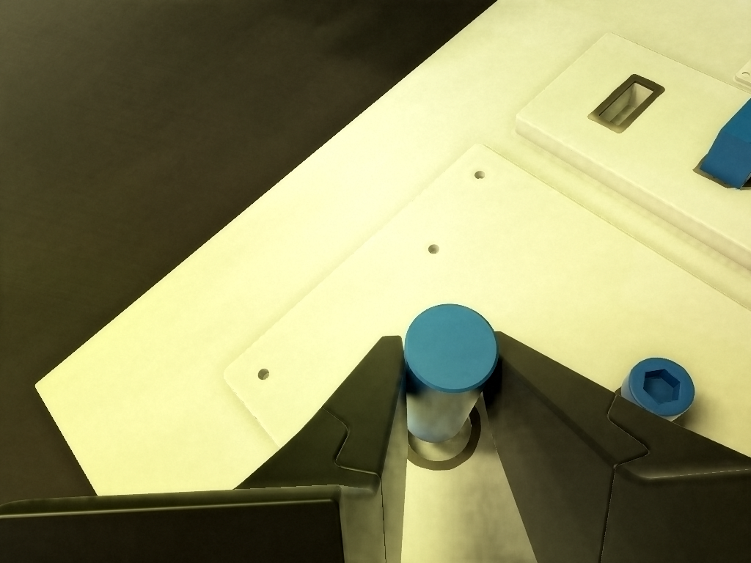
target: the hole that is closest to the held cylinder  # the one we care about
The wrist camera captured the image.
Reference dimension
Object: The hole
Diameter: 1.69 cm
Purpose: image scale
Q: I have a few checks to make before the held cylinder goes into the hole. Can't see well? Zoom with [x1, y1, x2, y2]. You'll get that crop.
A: [340, 300, 530, 490]
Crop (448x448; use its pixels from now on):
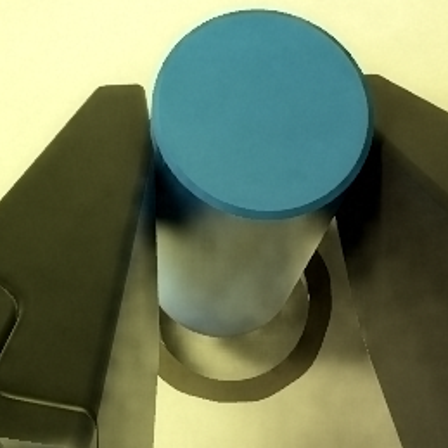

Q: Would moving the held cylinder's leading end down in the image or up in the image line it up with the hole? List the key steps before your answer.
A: Lower end at (219, 261), hole at (228, 298)
Gap along the axis ≈ 3.1 mm
Pushed straight in, it lands at (221, 268)
Its miss has a component of 30.0 px up in the image
Scale that way ≈ 9.29 px/mm
Offset = 30.0 / 9.29 = 3.2 mm
Answer: down

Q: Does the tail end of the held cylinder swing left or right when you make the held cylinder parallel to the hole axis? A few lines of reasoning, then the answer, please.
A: Lower end at (219, 261)
30 mm back along its center line: (241, 182)
If it were straight, that would be at (190, 175)
The difference has a component of 50.1 px right
At about 11.67 px/mm, that's 50.1 / 11.67 = 4.3 mm
Its tail end leans asin(4.3 / 30) = 8° that way, so its lower end points left
Answer: left

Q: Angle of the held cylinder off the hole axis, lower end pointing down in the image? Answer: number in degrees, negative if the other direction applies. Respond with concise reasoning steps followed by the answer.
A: Lower end at (219, 261)
30 mm back along its center line: (241, 182)
If it were straight, that would be at (190, 175)
The difference has a component of 8.8 px down in the image
At about 11.28 px/mm, that's 8.8 / 11.28 = 0.8 mm
Its tail end leans asin(0.8 / 30) = 2° that way, so its lower end points up in the image
Answer: -2
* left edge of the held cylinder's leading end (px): (144, 262)
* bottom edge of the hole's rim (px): (232, 381)
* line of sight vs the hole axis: 13°
